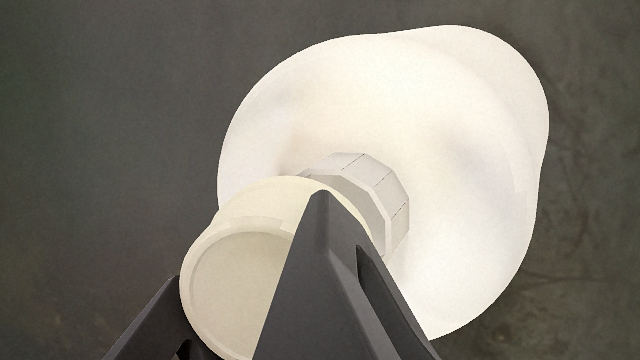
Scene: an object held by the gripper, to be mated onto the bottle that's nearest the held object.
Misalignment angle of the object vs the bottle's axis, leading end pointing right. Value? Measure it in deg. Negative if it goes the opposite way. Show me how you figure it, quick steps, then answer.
Leading end at [292, 253]
20 mm back along its center line: [268, 290]
If it were straight, that would be at [258, 283]
The difference has a component of 9.9 px right
At about 4.37 px/mm, that's 9.9 / 4.37 = 2.3 mm
Its back end leans asin(2.3 / 20) = 7° that way, so its leading end points left
Answer: -7
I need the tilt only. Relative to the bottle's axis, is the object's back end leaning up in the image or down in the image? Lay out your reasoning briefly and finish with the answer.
Leading end at [292, 253]
20 mm back along its center line: [268, 290]
If it were straight, that would be at [258, 283]
The difference has a component of 5.9 px down in the image
At about 4.41 px/mm, that's 5.9 / 4.41 = 1.3 mm
Its back end leans asin(1.3 / 20) = 4° that way, so its leading end points up in the image
Answer: Down
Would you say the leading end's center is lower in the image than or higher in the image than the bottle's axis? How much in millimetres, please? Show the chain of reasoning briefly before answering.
Leading end at [292, 253], bottle at [326, 233]
Gap along the axis ≈ 3.3 mm
Pushed straight on, it lands at [297, 249]
Its miss has a component of 18.9 px down in the image
Scale that way ≈ 3.94 px/mm
Offset = 18.9 / 3.94 = 4.8 mm
Answer: 4.8 mm lower
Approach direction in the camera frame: [0.32, -0.22, 0.92]
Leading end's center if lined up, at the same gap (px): [322, 237]
